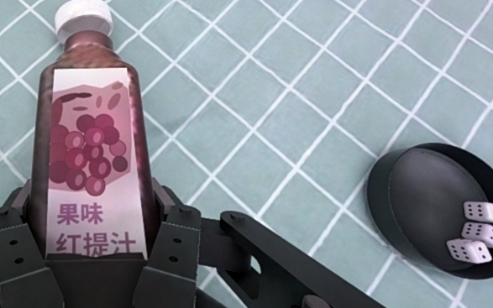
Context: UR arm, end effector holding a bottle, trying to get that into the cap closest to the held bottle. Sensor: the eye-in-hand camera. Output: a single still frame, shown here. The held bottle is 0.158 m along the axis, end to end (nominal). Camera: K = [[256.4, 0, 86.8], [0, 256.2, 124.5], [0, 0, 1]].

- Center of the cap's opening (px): (85, 33)
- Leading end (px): (88, 49)
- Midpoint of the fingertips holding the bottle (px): (91, 195)
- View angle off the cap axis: 57°
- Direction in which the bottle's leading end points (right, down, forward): [-0.02, -0.89, 0.46]
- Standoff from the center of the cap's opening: 11.6 mm
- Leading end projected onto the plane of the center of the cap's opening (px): (86, 35)
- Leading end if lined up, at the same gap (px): (87, 47)
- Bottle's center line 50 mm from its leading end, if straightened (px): (100, 115)
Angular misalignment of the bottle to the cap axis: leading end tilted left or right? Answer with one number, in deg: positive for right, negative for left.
6
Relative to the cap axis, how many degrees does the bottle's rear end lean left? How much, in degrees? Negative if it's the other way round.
6
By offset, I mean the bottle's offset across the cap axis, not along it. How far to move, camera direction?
3.0 mm toward the camera.
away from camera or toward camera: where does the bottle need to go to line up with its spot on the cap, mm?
toward camera, 3.0 mm
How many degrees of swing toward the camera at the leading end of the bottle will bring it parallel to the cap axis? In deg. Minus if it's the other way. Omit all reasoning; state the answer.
15
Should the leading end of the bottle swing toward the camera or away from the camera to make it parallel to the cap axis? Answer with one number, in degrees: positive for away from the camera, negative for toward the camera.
-15
